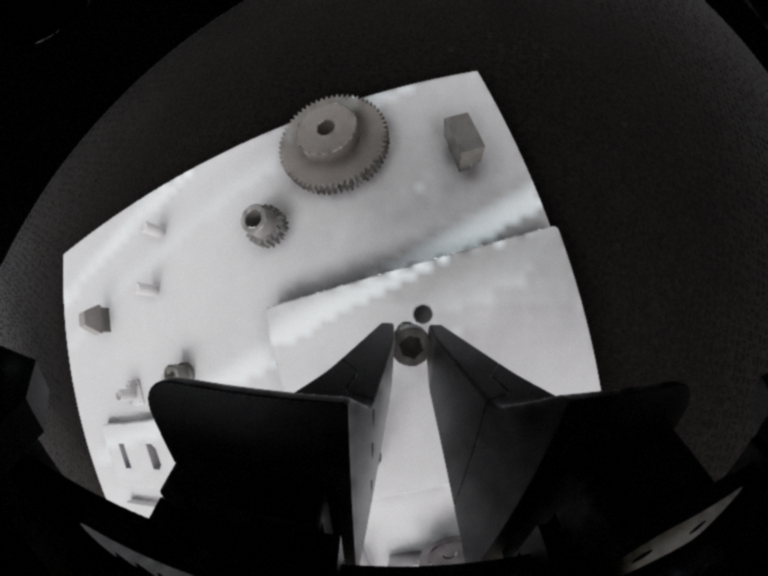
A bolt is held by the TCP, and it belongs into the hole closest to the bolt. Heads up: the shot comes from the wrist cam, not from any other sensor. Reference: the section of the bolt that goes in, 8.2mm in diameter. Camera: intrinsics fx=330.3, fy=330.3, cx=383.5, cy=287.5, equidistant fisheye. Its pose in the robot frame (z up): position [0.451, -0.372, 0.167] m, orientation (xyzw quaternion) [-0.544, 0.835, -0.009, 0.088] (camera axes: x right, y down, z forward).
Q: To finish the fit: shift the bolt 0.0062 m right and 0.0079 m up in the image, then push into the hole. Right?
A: Not yet. Tilt the bolt's tail end 7° left and 9° up in the image, pivoting on its bottom. Then make that move, and slide it straight in.
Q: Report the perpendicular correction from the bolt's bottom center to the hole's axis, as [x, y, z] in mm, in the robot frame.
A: [4.8, -8.8, 0.0]
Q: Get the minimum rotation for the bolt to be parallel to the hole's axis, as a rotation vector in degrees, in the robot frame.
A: [-3, 11, 0]
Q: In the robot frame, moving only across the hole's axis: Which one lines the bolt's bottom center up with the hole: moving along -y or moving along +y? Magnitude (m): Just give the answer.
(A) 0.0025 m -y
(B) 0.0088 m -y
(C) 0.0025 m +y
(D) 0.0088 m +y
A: B
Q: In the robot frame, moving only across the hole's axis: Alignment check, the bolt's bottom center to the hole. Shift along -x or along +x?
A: +x
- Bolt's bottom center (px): (406, 331)
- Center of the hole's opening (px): (422, 313)
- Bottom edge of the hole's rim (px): (422, 323)
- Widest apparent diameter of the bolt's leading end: 21 px
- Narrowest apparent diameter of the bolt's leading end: 20 px
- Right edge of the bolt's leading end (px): (416, 331)
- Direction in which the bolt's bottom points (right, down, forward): [0.01, -0.04, 1.00]
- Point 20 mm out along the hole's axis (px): (421, 311)
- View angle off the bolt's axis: 11°
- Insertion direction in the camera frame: [0.14, 0.11, 0.98]
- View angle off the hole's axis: 2°
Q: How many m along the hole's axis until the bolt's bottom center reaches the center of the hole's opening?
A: Can't tell exactly from nearly end-on: about 0.0040 to 0.0200 m. A look from the side would settle it.
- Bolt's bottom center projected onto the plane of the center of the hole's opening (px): (408, 330)
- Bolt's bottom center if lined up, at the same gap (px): (421, 311)
